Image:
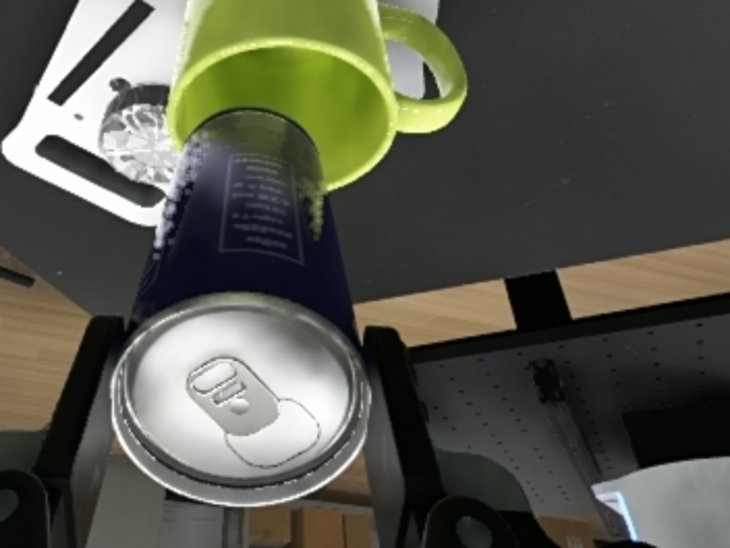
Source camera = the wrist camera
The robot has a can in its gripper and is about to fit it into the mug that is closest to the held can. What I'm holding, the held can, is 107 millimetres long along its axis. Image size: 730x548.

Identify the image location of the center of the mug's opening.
(280, 129)
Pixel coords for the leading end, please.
(249, 172)
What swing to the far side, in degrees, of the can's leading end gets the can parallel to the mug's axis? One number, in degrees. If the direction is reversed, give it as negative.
-25.8
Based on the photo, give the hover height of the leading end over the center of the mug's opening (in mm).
21.0 mm
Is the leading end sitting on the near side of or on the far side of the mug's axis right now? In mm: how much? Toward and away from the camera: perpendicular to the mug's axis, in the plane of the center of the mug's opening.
Near side, 0.3 mm
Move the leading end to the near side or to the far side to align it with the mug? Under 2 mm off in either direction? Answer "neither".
neither
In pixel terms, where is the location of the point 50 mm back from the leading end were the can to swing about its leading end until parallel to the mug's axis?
(243, 305)
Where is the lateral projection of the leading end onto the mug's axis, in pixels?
(280, 174)
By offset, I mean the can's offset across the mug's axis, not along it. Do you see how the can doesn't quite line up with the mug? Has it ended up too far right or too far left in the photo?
It's ended up too far left.
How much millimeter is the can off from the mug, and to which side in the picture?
11.0 mm to the left
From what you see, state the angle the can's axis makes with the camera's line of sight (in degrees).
25.1°
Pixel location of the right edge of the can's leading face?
(321, 174)
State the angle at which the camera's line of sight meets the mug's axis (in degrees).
47.0°
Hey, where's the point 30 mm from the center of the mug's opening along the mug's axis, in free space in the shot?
(280, 194)
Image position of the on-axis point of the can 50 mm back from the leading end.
(246, 250)
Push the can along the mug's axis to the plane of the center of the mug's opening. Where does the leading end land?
(251, 128)
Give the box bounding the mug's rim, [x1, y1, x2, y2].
[174, 47, 389, 194]
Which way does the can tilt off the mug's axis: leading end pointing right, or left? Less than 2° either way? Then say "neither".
neither
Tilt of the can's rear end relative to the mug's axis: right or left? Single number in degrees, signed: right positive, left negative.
0.9
